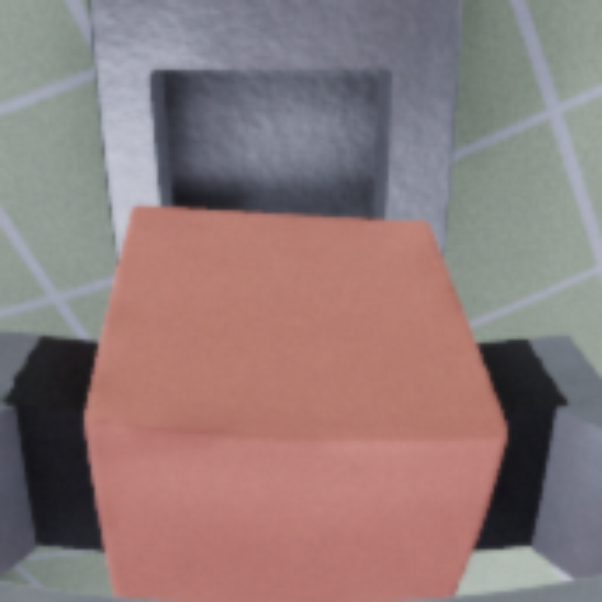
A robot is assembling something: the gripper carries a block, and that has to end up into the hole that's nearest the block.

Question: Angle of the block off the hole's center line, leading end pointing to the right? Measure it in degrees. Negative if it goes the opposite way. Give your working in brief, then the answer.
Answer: Leading end at [275, 329]
30 mm back along its center line: [278, 519]
If it were straight, that would be at [281, 521]
The difference has a component of 3.0 px to the left
At about 10.63 px/mm, that's 3.0 / 10.63 = 0.3 mm
Its rear end leans asin(0.3 / 30) = 1° that way, so its leading end points to the right
Final answer: 1
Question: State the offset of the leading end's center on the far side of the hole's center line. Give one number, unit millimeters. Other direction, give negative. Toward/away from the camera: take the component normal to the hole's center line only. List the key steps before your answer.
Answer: Leading end at [275, 329], hole at [273, 176]
Gap along the axis ≈ 35.2 mm
Pushed straight in, it lands at [271, 187]
Its miss has a component of 10.6 px further from the camera
Scale that way ≈ 5.31 px/mm
Offset = 10.6 / 5.31 = 2.0 mm
Final answer: 2.0
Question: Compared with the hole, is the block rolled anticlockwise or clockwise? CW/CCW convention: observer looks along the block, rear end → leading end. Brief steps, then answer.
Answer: Across its leading end, its midline runs from [135, 321] to [413, 330]
Matched to the hole, that would run from [136, 328] to [414, 323]
So it's rolled about 4° clockwise
Final answer: clockwise
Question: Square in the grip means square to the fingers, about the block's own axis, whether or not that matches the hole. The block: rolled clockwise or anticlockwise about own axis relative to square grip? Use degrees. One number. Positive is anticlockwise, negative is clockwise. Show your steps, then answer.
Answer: Across its leading end, its midline runs from [135, 321] to [413, 330]
Square in the fingers, that would run from [135, 325] to [414, 326]
So it's rolled about 2° clockwise
Final answer: -2
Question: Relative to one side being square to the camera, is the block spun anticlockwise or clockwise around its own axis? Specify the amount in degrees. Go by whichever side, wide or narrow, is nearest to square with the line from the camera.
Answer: 3° clockwise
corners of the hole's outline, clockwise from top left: [148, 70], [392, 65], [384, 266], [166, 270]
